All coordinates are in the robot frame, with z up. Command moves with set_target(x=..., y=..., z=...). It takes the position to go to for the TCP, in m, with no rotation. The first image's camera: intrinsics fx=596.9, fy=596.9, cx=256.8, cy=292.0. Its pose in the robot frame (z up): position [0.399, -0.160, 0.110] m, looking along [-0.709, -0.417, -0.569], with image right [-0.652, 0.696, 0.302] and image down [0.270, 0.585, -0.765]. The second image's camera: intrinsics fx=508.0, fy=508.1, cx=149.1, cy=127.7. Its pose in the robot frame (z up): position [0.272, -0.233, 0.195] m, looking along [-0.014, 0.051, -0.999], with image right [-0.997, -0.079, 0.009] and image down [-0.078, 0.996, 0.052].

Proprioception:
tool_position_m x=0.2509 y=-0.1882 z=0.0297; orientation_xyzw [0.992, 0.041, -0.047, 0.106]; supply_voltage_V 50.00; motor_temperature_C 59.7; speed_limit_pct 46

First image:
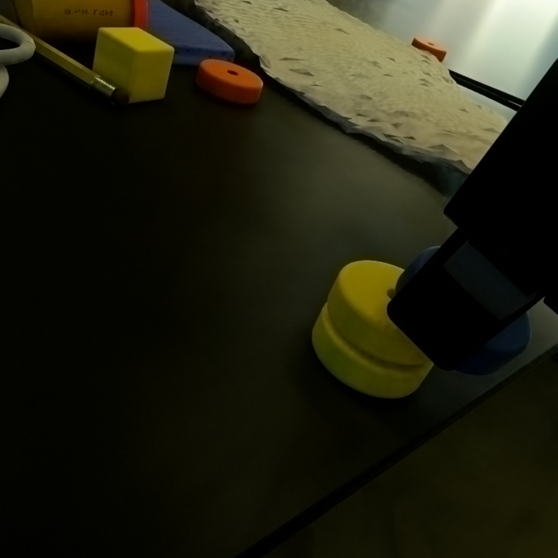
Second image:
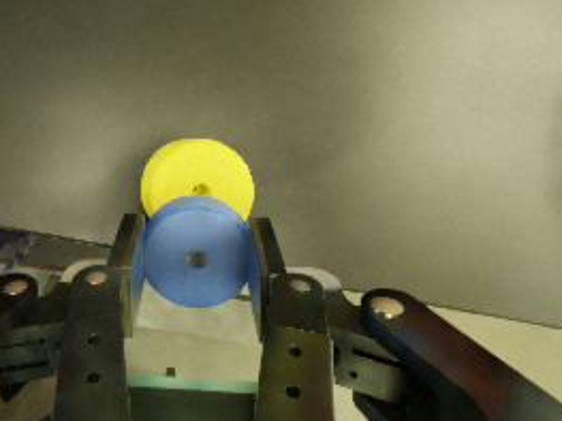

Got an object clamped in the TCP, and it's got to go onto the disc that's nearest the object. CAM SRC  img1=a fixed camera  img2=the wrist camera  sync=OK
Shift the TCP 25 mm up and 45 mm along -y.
set_target(x=0.2509, y=-0.2332, z=0.0547)
